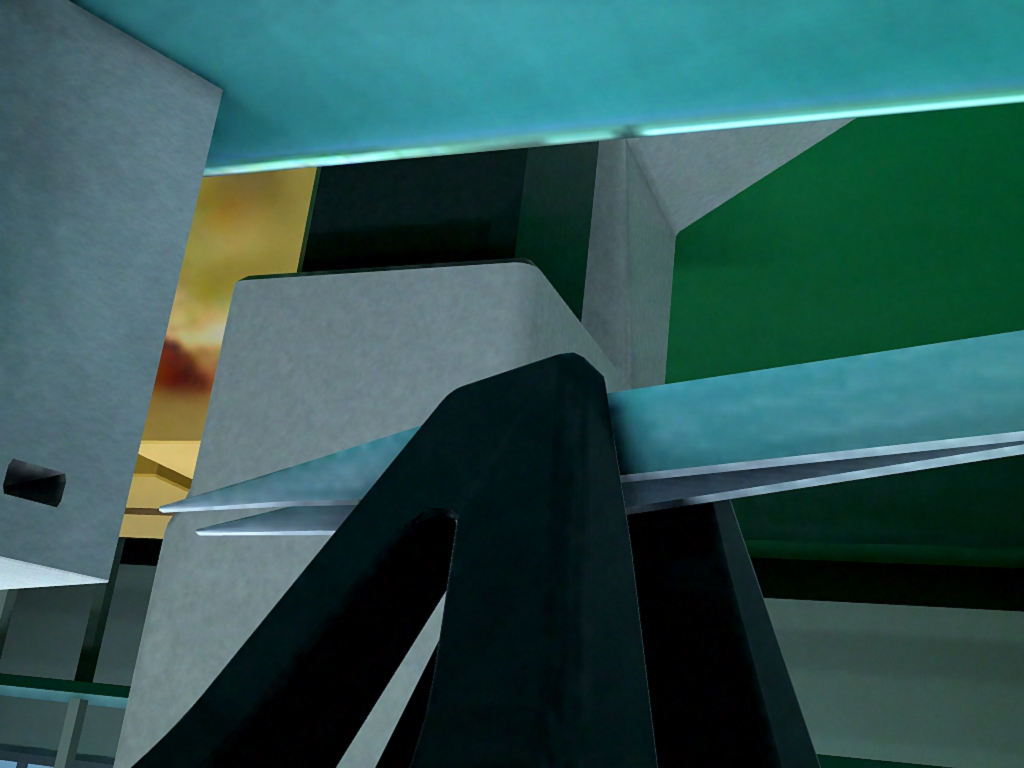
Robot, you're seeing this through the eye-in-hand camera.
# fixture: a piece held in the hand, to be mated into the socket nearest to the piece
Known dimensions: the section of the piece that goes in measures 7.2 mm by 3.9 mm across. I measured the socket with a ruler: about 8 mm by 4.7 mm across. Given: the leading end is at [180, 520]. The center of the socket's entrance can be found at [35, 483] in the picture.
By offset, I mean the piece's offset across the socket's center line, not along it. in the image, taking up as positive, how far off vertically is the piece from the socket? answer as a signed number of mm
-7.4 mm

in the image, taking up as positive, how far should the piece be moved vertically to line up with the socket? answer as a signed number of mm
+7.4 mm

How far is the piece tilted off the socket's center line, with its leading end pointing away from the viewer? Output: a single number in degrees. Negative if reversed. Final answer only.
0

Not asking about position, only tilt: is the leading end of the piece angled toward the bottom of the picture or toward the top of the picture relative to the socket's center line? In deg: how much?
1° down

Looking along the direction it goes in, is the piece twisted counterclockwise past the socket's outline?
No.

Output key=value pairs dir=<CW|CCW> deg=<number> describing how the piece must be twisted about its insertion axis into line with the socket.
dir=CCW deg=16
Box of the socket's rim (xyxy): [0, 457, 67, 508]
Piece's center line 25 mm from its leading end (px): [316, 499]
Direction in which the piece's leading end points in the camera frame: [-0.72, 0.16, 0.67]
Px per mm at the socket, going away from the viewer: 7.5
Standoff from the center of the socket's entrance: 34.1 mm
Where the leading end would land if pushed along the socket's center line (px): [43, 538]
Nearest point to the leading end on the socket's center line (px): [171, 455]
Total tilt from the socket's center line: 1°
